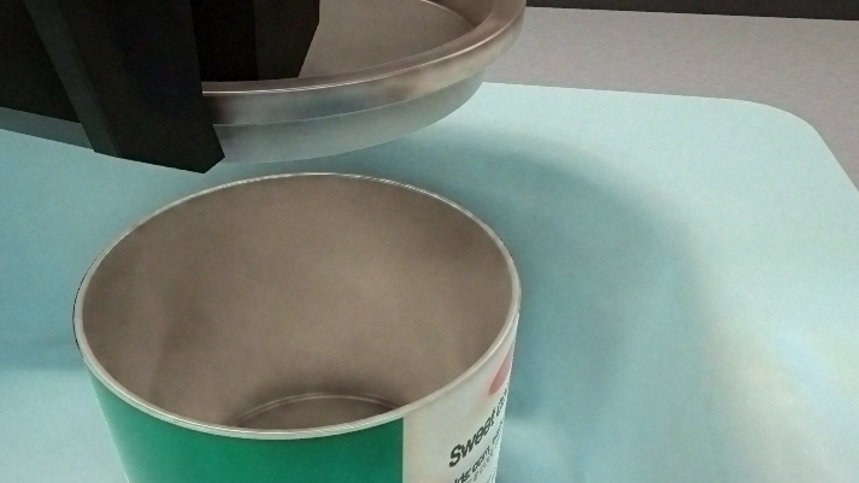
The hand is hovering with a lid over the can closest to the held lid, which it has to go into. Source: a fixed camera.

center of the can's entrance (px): [300, 274]
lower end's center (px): [271, 62]
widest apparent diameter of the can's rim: 432 px
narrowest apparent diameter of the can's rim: 252 px
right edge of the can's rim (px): [505, 256]
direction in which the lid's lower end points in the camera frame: [0.01, 0.75, 0.66]
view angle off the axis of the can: 55°
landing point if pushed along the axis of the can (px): [289, 232]
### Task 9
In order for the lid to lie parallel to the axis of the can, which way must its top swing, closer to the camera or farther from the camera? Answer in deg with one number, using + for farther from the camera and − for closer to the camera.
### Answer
1
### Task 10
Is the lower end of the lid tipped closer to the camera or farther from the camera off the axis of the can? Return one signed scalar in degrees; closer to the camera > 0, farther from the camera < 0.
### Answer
-1
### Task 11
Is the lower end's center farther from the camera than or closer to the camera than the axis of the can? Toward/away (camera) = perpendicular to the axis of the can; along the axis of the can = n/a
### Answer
farther
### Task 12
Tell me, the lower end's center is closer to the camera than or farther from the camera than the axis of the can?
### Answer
farther
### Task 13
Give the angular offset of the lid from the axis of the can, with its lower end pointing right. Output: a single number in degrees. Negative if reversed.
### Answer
0
